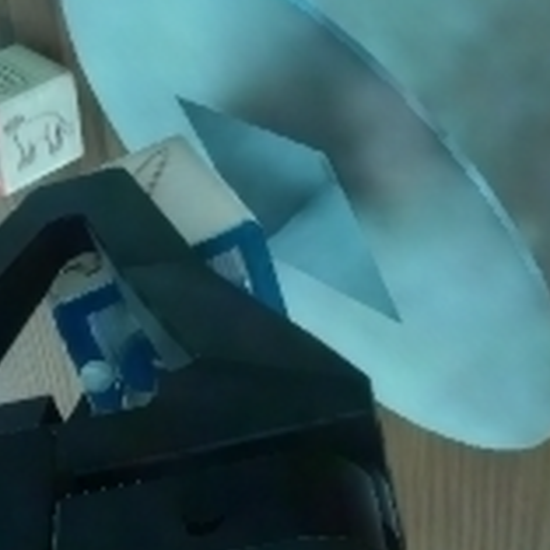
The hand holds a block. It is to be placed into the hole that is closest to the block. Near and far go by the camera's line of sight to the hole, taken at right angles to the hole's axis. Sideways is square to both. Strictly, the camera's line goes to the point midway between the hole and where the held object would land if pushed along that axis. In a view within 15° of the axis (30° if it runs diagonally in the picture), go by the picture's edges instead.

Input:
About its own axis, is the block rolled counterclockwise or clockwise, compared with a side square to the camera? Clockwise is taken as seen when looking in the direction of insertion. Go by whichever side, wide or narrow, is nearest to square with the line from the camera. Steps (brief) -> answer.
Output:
Across its leading end, its midline runs from (219, 169) to (269, 324)
Square to the camera, that would run from (204, 160) to (286, 340)
So it's rolled about 35° clockwise
=> Clockwise
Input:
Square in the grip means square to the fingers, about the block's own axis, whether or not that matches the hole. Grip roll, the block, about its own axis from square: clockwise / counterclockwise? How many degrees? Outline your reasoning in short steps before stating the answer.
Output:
Across its leading end, its midline runs from (219, 169) to (269, 324)
Square in the fingers, that would run from (220, 170) to (268, 323)
So it's rolled about 2° counterclockwise
=> 2 deg counterclockwise
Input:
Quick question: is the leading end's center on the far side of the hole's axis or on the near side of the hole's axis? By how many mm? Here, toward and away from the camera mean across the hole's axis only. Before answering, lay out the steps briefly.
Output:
Leading end at (246, 250), hole at (288, 208)
Gap along the axis ≈ 9.5 mm
Pushed straight in, it lands at (289, 209)
Its miss has a component of 0.9 px to the near side
Scale that way ≈ 2.26 px/mm
Offset = 0.9 / 2.26 = 0.4 mm
=> 0.4 mm to the near side
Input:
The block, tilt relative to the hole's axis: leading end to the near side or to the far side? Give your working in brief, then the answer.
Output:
If it were straight, the block would be seen about 73° from end-on
It's seen about 80° from end-on
Its rear end leans 80 - 73 = 7° to the far side, so its leading end points to the near side
=> Near side
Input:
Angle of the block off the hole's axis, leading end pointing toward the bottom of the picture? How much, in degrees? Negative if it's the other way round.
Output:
18
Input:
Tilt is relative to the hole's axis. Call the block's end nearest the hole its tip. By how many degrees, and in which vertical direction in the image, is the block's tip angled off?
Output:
18° down
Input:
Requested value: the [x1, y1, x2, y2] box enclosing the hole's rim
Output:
[174, 94, 403, 325]
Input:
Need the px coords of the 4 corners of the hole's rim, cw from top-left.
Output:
(174, 94), (325, 153), (403, 325), (259, 249)
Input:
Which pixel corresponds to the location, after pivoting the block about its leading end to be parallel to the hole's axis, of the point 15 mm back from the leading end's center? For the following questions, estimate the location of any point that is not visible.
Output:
(173, 318)
